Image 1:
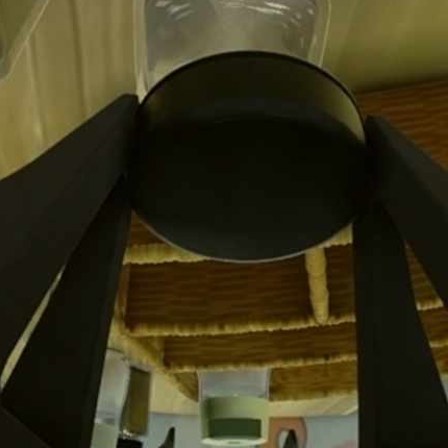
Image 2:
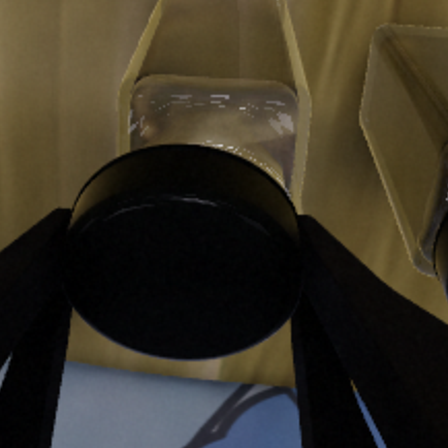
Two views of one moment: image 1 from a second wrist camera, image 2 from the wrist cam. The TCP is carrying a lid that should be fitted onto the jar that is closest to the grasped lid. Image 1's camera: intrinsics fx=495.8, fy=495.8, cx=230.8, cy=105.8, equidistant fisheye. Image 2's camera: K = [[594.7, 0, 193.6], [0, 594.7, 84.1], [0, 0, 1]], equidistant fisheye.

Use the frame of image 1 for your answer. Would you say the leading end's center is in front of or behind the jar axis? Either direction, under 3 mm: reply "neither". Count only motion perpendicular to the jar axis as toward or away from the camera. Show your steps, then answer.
Image 1: leading end at x=247, y=144, jar at x=227, y=129
Image 2: leading end at x=184, y=240, jar at x=206, y=224
Let g be the gap along the axis, d the offset away from image 1's camera, and s the offset to the right in image 1
s ≈ 3.9 mm
In image 1 it looks 2.8 mm out along the axis: 0.72 g + 0.7 d - 0.02 s = 2.8
In image 2 it looks 3.4 mm out along the axis: 0.61 g - 0.79 d + 0.09 s = 3.4
Solving: g = 4.4 mm, d = -0.4 mm
=> neither
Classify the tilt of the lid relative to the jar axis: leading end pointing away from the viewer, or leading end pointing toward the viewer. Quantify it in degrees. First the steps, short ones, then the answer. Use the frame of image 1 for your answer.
If it were straight, the lid would be seen about 48° from end-on
It's seen about 46° from end-on
Its tail end leans 48 - 46 = 2° toward the viewer, so its leading end points away from the viewer
=> away, 2°
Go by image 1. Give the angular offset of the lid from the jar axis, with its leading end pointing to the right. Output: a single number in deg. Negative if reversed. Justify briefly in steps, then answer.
Leading end at x=247, y=144
10 mm back along its center line: x=249, y=185
If it were straight, that would be at x=249, y=187
The difference has a component of 0.2 px to the left
At about 5.76 px/mm, that's 0.2 / 5.76 = 0.0 mm
Its tail end leans asin(0.0 / 10) = 0° that way
=> 0
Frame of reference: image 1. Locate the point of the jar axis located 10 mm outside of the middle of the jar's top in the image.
x=226, y=169
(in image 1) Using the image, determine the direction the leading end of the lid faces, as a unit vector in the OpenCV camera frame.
[0.00, -0.66, 0.75]
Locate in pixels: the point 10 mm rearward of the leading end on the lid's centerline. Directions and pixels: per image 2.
x=180, y=277
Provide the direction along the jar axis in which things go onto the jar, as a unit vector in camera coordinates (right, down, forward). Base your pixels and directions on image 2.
[0.06, -0.41, 0.91]
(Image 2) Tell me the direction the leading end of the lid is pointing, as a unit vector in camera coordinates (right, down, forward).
[0.06, -0.44, 0.90]
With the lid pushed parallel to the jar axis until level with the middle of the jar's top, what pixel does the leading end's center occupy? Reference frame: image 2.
x=186, y=226
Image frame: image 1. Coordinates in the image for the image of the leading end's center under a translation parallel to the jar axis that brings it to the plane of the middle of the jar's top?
x=247, y=128
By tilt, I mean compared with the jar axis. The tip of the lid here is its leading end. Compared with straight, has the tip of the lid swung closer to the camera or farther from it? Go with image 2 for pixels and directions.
closer
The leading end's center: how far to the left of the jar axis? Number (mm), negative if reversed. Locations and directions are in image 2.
3.8
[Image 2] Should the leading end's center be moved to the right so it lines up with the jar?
yes
